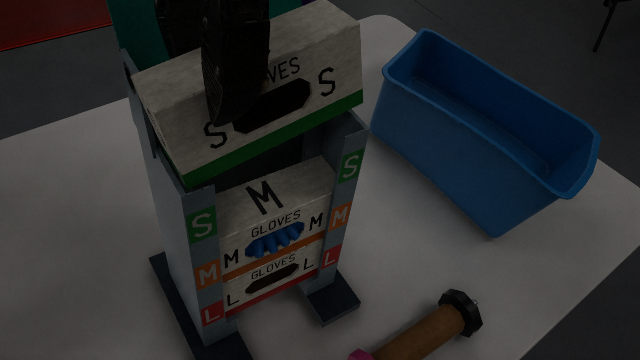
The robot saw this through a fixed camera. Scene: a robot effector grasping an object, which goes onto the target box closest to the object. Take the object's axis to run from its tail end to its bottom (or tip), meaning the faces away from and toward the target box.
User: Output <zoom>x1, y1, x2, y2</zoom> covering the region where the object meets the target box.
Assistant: <zoom>100, 60, 380, 340</zoom>
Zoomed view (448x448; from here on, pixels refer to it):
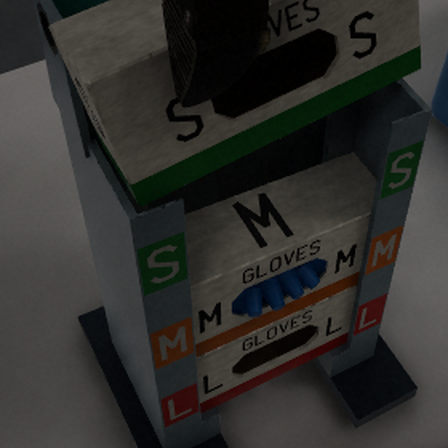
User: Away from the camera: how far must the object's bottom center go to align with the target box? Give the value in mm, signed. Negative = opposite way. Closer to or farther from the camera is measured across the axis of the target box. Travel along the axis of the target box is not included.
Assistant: -1
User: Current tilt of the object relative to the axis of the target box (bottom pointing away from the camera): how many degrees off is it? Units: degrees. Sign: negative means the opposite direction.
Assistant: -1
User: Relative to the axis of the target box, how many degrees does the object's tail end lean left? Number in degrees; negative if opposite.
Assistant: 11
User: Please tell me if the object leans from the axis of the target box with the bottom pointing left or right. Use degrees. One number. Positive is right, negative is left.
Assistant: 11
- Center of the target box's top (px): (262, 219)
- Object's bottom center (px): (266, 108)
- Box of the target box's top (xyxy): [115, 149, 397, 305]
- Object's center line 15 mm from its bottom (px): (260, 82)
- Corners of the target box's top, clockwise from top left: (115, 238), (354, 149), (397, 202), (150, 305)
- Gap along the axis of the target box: 77 mm
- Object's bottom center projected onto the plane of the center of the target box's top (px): (263, 218)
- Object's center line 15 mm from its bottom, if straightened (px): (267, 82)
